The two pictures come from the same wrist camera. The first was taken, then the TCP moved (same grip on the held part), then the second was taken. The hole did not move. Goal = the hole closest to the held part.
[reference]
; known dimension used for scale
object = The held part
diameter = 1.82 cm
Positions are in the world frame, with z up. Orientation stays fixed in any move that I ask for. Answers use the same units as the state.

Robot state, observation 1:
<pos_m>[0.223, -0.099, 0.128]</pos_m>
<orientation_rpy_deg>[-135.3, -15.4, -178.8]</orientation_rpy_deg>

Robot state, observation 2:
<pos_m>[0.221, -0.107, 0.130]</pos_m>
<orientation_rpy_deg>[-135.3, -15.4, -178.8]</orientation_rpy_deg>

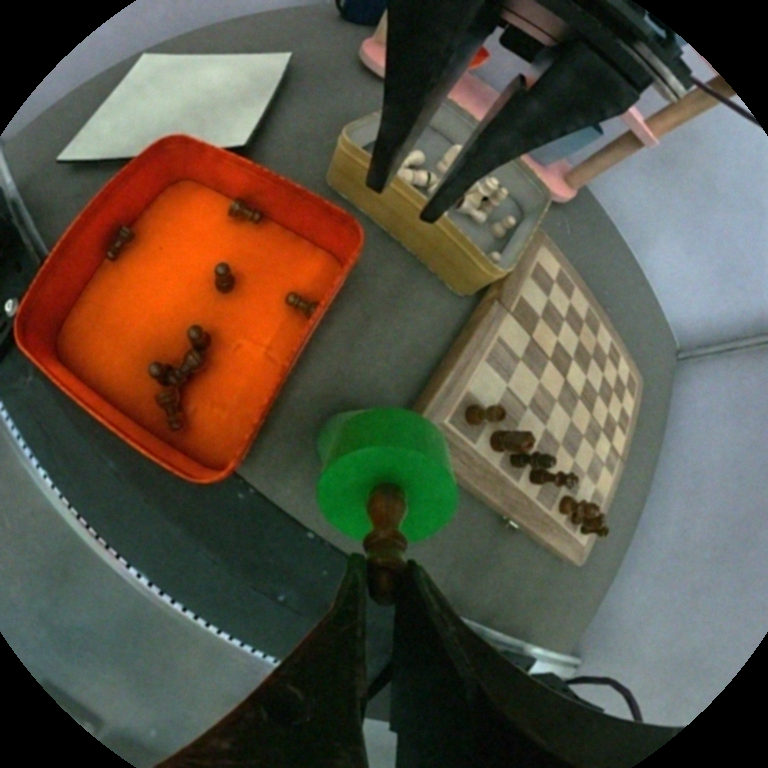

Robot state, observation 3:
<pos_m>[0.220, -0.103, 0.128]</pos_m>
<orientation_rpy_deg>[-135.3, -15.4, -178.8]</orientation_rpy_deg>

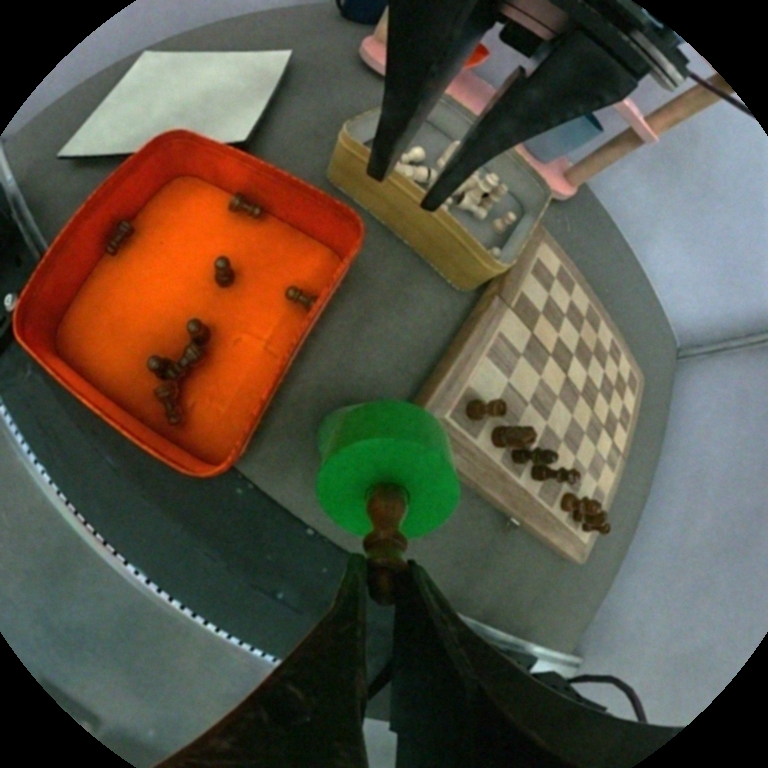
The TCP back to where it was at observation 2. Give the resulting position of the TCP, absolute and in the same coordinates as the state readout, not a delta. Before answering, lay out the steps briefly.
Now at [0.220, -0.103, 0.128]
Move by [0.001, -0.004, 0.002]
x: 0.220 + 0.001 = 0.221
y: -0.103 - 0.004 = -0.107
z: 0.128 + 0.002 = 0.130
Answer: [0.221, -0.107, 0.130]
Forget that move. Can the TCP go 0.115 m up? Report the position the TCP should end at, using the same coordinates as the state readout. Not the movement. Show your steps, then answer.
Now at [0.220, -0.103, 0.128]
Move by [0.000, 0.000, 0.115]
x: 0.220 + 0.000 = 0.220
y: -0.103 + 0.000 = -0.103
z: 0.128 + 0.115 = 0.243
Answer: [0.220, -0.103, 0.243]
